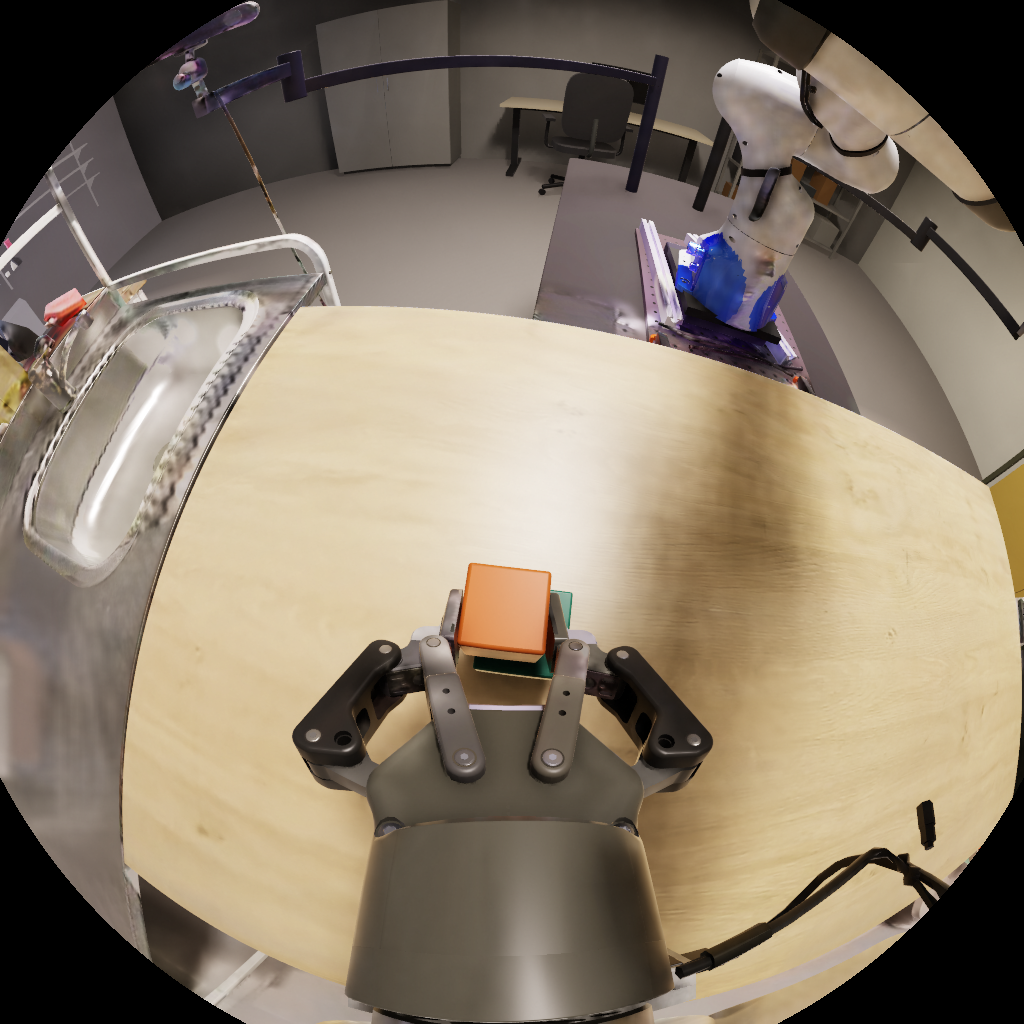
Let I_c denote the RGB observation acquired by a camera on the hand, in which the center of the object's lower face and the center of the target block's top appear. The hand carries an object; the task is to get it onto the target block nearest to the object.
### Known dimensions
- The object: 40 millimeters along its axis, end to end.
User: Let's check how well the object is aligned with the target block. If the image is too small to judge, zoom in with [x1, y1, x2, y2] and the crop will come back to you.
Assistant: [360, 480, 630, 750]
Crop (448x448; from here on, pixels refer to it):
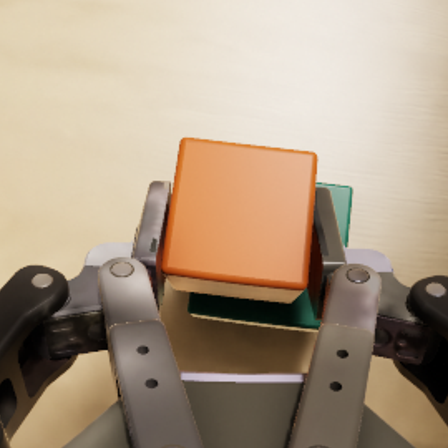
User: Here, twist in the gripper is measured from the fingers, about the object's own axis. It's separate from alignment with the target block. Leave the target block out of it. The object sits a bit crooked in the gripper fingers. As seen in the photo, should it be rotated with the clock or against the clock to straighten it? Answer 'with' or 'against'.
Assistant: against
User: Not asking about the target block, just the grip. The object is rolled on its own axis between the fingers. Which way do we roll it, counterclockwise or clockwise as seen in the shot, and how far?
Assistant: Counterclockwise, 5°
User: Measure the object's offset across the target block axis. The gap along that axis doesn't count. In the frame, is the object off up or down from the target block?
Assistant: up
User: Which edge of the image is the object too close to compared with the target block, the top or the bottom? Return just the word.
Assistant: top
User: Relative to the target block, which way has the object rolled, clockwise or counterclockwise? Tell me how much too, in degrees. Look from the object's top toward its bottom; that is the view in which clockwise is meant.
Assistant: counterclockwise, 1°
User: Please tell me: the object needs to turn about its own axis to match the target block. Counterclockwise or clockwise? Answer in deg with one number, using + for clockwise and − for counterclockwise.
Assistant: 1
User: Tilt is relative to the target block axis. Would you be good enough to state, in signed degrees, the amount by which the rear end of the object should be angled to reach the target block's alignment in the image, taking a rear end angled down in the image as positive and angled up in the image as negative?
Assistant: +3°
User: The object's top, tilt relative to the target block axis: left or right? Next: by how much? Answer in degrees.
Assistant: 0°
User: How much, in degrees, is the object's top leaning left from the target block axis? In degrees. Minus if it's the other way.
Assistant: 0
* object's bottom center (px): (238, 239)
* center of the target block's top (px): (273, 249)
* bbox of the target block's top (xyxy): [186, 166, 354, 332]
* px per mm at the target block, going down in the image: 3.0
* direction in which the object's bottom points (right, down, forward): [-0.04, 0.46, 0.89]
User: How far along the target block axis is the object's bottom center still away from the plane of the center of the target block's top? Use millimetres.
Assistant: Hard to tell from nearly end-on: about 0 to 10 mm. A look from the side would settle it.
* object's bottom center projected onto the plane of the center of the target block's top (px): (238, 240)
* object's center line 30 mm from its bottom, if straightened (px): (242, 224)
